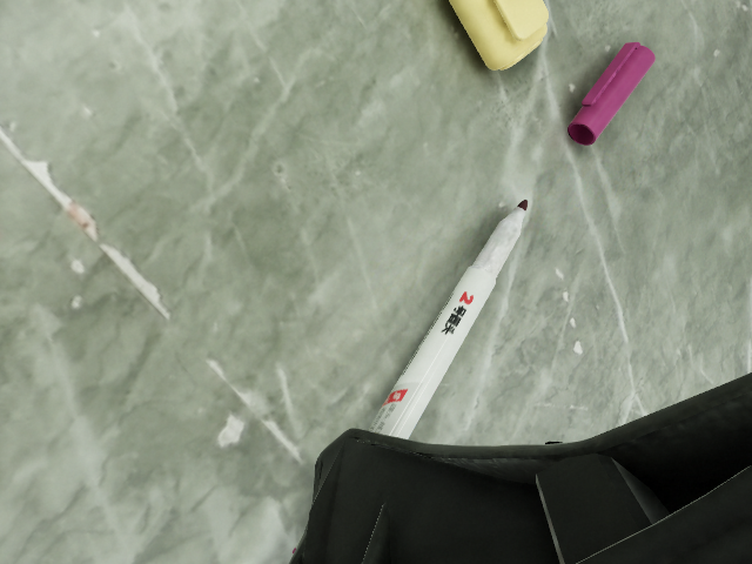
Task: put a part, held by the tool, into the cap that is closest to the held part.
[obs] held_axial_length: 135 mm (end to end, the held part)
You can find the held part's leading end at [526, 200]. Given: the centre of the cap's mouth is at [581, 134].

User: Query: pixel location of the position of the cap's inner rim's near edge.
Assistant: [586, 127]
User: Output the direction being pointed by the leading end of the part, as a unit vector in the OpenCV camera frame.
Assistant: [0.52, -0.75, 0.41]
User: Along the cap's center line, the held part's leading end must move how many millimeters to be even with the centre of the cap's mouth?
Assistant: 32.8 mm
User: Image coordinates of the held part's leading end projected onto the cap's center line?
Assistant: [530, 203]
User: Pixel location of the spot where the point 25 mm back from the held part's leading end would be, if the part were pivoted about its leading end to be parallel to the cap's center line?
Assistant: [485, 255]
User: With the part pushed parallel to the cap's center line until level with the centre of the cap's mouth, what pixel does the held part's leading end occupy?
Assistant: [577, 131]
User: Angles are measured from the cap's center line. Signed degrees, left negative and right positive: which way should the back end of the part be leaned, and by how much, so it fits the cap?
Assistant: -5°
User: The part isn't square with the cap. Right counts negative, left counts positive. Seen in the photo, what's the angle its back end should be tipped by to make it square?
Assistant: 5°
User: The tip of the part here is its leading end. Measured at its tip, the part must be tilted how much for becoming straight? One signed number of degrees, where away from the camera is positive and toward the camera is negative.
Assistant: -13°
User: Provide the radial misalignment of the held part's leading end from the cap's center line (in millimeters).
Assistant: 1.7
